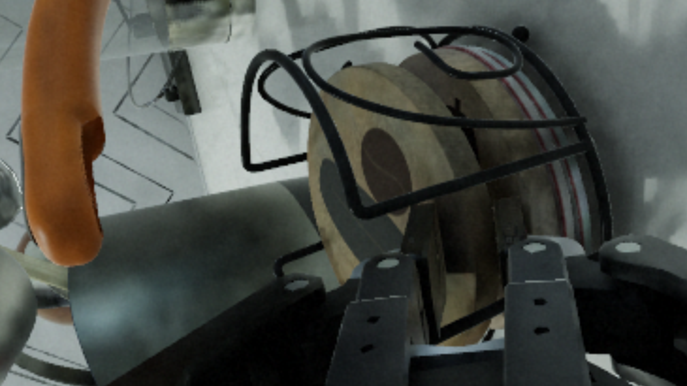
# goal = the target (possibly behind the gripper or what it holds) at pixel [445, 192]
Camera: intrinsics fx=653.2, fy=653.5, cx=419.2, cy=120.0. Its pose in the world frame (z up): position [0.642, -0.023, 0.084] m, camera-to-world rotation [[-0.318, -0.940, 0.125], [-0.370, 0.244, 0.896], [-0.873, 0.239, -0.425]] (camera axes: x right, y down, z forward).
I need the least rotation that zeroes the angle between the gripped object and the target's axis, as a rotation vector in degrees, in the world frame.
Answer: [-9, 0, 0]

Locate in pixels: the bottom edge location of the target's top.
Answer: (492, 331)

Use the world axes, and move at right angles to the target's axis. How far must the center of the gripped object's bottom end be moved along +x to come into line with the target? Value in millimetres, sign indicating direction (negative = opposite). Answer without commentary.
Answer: 0.6

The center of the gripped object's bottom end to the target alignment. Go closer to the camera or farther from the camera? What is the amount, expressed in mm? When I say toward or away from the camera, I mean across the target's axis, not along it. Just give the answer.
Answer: Closer, 0.2 mm

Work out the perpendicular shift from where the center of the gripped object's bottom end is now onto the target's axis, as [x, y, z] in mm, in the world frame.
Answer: [0.6, -0.2, 0.0]

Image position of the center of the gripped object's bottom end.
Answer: (400, 209)

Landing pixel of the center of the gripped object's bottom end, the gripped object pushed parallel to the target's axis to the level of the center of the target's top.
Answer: (445, 194)

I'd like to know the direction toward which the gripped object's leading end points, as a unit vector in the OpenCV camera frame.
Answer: [0.81, -0.20, 0.56]

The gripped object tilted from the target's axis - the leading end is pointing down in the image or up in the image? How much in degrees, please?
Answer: 0°

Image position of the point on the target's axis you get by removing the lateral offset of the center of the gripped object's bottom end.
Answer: (399, 207)

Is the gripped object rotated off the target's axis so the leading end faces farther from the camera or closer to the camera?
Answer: Farther
